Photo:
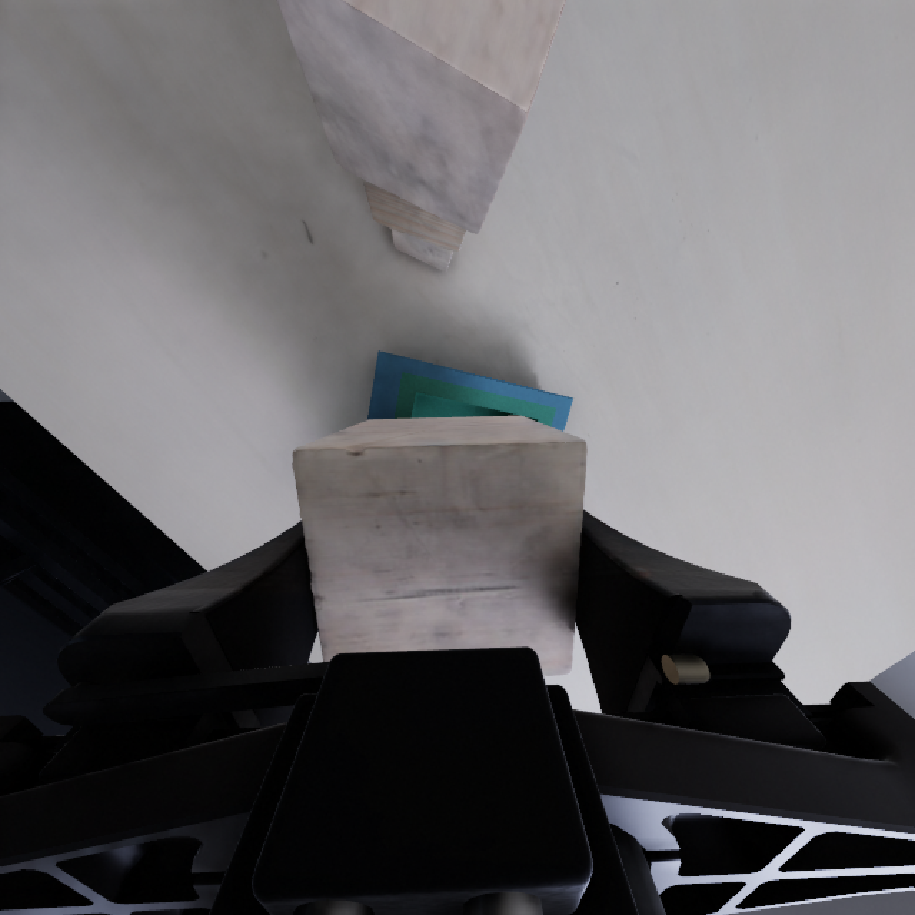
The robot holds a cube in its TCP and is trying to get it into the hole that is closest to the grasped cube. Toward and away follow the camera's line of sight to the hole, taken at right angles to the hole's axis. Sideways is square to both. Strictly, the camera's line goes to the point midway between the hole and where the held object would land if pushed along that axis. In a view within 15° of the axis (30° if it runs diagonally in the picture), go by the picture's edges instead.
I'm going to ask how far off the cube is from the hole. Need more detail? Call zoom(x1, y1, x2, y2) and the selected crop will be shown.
zoom(240, 230, 630, 620)
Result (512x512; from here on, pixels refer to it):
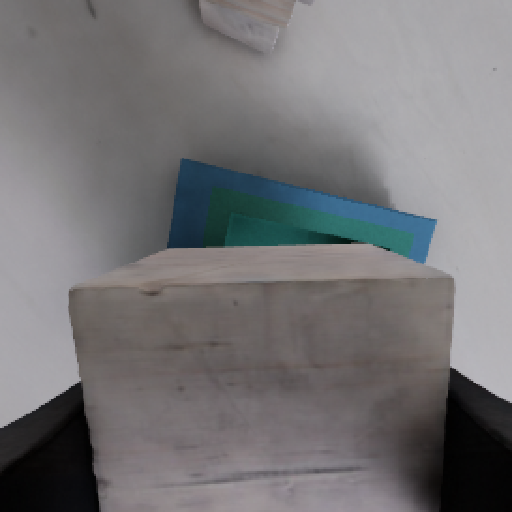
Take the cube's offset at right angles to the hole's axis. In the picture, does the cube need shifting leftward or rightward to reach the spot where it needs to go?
It needs shifting rightward.
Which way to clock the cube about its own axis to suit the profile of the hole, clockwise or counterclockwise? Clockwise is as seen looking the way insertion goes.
clockwise
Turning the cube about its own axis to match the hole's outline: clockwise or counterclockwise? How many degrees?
14° clockwise
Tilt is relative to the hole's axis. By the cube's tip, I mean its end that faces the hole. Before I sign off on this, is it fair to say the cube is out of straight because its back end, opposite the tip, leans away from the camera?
No
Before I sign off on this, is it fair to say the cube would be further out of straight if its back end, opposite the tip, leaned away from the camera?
No
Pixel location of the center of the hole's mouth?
(295, 309)
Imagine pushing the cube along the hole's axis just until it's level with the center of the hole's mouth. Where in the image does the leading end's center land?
(265, 316)
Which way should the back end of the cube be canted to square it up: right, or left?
It should be canted right.
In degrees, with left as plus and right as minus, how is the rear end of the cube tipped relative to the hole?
+6°
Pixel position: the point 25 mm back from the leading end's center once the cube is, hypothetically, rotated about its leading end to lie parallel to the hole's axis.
(280, 361)
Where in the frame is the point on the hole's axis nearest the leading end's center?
(308, 329)
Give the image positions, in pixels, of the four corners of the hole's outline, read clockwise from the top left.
(230, 212), (391, 248), (351, 392), (200, 370)
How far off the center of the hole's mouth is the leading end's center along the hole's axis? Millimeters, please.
Hard to tell from this far: about 22 to 43 mm. A closer look would help.
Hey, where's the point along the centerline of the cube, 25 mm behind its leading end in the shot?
(272, 360)
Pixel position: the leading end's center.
(272, 338)
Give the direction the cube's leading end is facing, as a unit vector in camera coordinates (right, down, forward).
[-0.02, -0.22, 0.97]
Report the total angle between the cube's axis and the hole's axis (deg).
7
